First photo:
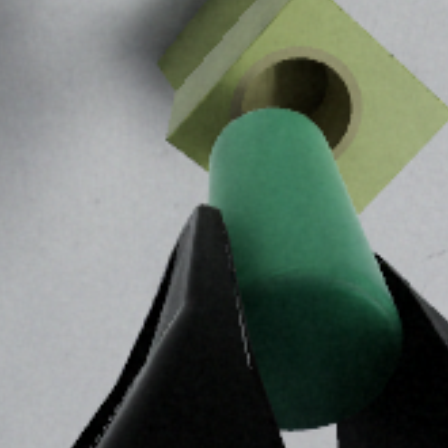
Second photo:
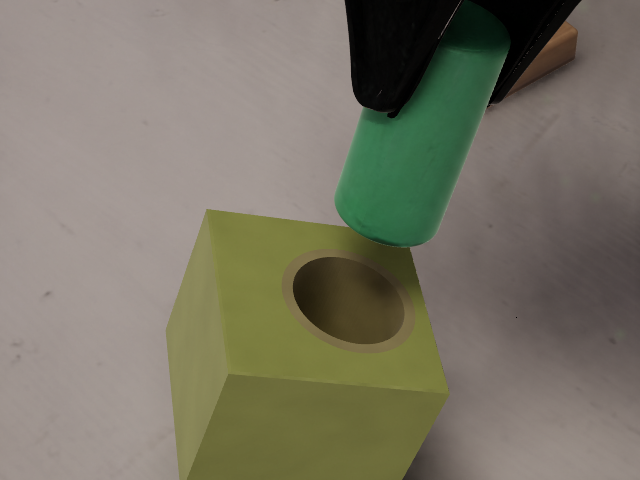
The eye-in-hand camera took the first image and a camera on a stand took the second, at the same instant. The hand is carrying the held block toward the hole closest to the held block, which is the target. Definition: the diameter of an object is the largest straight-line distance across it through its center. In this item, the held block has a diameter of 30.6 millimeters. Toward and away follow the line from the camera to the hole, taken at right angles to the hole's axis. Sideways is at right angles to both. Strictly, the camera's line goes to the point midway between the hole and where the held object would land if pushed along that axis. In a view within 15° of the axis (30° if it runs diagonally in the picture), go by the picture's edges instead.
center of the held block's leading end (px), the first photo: (269, 161)
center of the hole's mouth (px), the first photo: (296, 112)
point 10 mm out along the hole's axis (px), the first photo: (302, 123)
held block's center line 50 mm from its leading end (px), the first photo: (294, 302)
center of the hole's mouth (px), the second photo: (349, 299)
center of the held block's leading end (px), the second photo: (385, 214)
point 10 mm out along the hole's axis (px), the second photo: (360, 274)
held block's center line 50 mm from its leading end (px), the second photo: (440, 61)
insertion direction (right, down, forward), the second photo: [-0.30, 0.71, 0.64]
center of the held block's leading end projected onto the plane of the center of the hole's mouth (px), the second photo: (358, 273)
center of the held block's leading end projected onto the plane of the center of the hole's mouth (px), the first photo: (260, 129)
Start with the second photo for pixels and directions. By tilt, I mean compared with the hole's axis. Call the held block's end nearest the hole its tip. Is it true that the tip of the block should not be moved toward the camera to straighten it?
Yes
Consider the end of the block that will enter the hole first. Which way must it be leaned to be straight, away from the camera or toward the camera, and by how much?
Away from the camera, 3°
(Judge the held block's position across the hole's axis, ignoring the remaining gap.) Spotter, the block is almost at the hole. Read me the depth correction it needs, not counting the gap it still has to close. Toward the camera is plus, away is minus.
+11.7 mm
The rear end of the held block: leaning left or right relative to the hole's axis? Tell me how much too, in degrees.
left, 4°
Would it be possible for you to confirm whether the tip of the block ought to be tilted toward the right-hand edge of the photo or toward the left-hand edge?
It ought to be tilted toward the left-hand edge.
